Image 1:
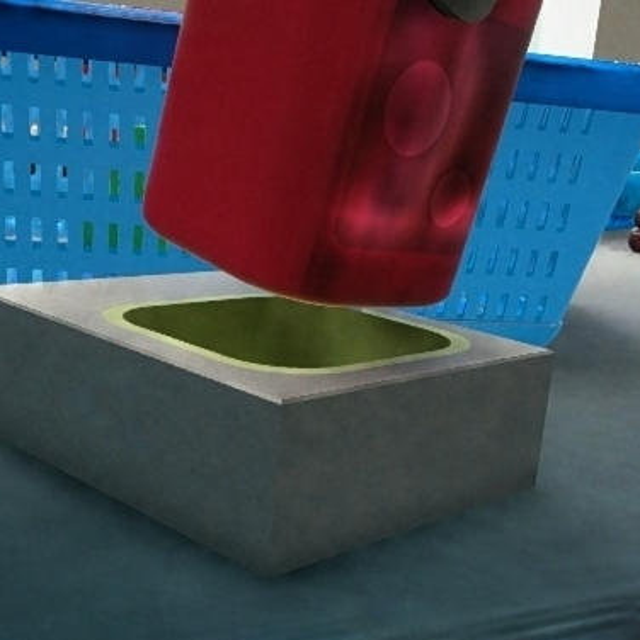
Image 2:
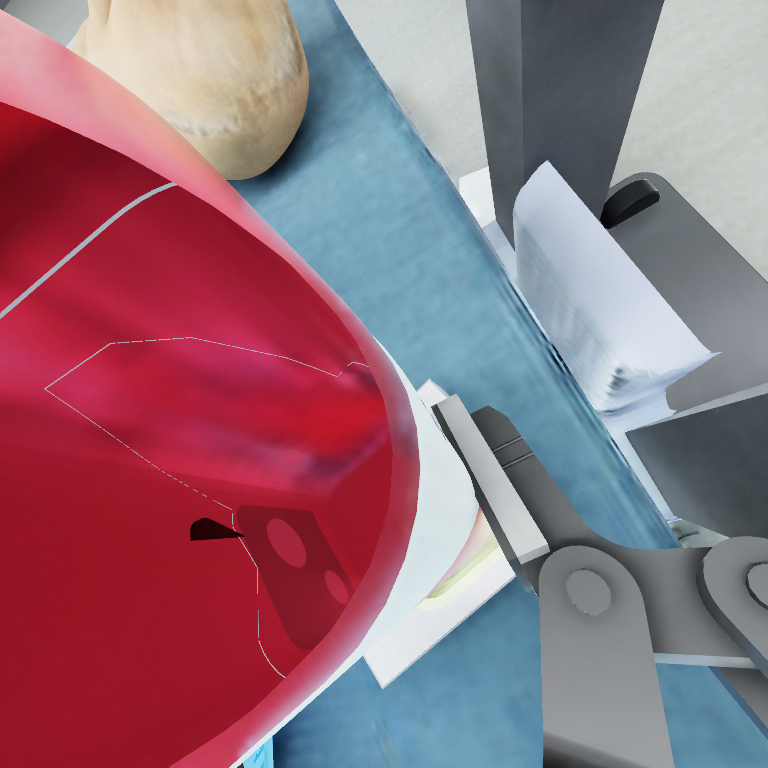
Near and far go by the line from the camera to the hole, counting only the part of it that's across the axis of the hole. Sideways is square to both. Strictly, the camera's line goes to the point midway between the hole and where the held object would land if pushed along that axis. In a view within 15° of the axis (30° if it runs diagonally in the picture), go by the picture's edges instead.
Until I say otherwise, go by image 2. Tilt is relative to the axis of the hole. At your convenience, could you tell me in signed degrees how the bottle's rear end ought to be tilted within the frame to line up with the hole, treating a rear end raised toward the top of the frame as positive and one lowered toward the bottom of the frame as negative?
-7°
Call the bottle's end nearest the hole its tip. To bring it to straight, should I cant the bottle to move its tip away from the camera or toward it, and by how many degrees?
Tip toward the camera, 8°
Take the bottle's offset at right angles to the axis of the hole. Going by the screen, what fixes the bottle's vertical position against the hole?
Bring it lower
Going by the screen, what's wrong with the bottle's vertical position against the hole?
It's high
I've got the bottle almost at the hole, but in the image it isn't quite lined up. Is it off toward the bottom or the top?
top
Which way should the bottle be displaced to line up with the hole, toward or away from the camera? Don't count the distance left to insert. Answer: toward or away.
toward
